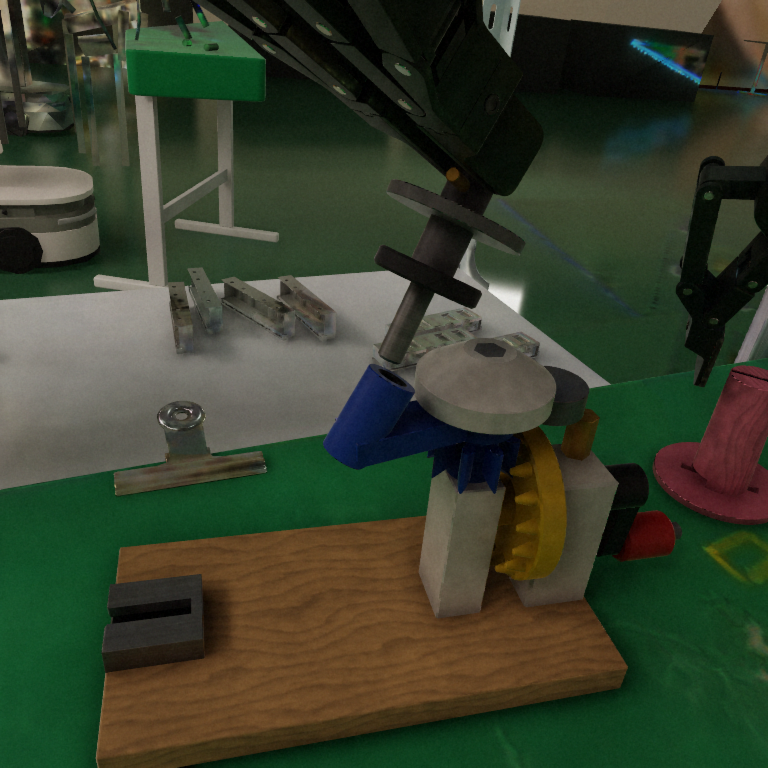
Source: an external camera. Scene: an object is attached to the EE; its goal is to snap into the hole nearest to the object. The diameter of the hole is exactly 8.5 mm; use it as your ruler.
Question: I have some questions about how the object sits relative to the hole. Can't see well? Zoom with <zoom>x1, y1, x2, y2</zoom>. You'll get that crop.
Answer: <zoom>300, 240, 460, 400</zoom>
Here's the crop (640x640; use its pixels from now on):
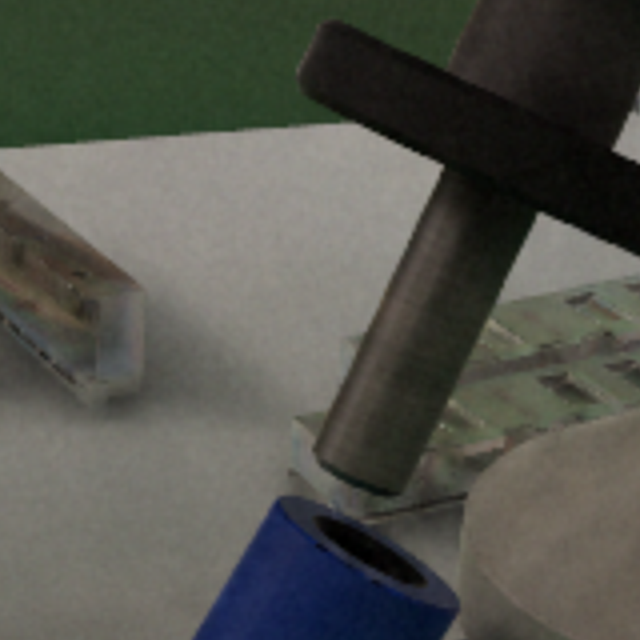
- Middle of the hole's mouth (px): [370, 552]
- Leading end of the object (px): [354, 479]
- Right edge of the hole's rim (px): [418, 580]
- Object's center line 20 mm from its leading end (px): [465, 243]
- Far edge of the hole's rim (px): [375, 542]
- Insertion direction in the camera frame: [-0.49, 0.84, 0.23]
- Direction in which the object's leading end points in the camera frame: [-0.42, 0.89, 0.18]
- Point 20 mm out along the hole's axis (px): [496, 333]
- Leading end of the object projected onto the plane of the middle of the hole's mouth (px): [322, 535]
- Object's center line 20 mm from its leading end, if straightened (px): [483, 254]
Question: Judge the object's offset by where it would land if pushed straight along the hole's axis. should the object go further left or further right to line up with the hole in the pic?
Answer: further right
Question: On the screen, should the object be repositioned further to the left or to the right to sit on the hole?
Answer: It should be repositioned further to the right.
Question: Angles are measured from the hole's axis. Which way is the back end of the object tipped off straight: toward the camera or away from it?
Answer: The back end is tipped away from the camera.
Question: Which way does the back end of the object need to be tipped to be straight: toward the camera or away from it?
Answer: The back end needs to be tipped toward the camera.
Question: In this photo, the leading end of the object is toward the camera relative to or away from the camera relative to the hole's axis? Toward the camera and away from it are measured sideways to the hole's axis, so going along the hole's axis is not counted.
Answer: Toward
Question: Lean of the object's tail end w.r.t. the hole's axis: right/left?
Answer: Left
